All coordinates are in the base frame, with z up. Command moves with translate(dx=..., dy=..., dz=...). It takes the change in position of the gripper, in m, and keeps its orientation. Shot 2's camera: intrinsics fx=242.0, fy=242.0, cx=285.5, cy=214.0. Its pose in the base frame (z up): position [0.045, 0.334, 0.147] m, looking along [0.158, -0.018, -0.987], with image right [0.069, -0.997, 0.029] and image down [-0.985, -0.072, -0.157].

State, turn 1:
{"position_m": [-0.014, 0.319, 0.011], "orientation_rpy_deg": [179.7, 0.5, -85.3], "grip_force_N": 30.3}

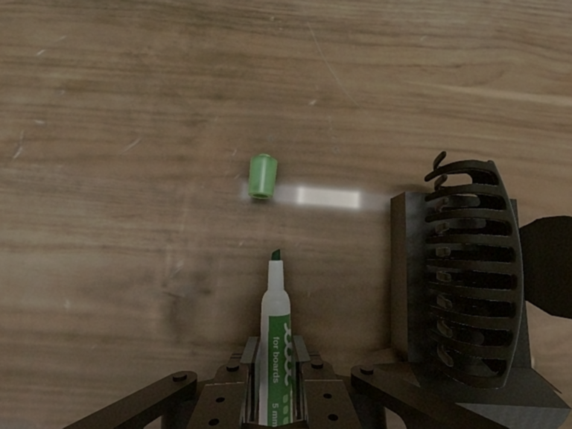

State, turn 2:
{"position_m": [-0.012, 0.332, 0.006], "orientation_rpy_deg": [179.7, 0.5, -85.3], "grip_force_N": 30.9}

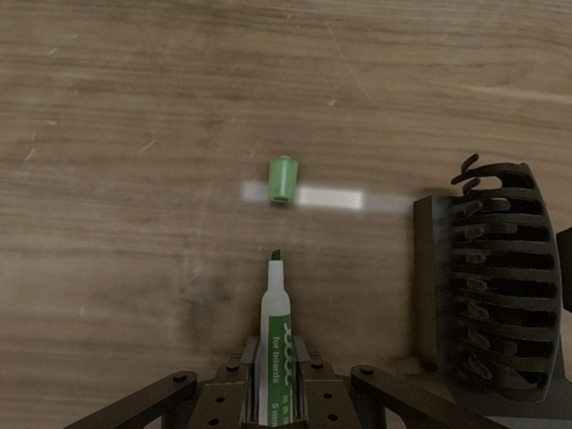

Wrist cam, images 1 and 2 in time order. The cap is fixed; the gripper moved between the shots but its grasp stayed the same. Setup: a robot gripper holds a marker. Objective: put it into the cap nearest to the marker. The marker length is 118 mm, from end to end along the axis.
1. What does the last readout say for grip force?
30.9 N
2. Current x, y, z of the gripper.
[-0.012, 0.332, 0.006]
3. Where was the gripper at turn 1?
[-0.014, 0.319, 0.011]
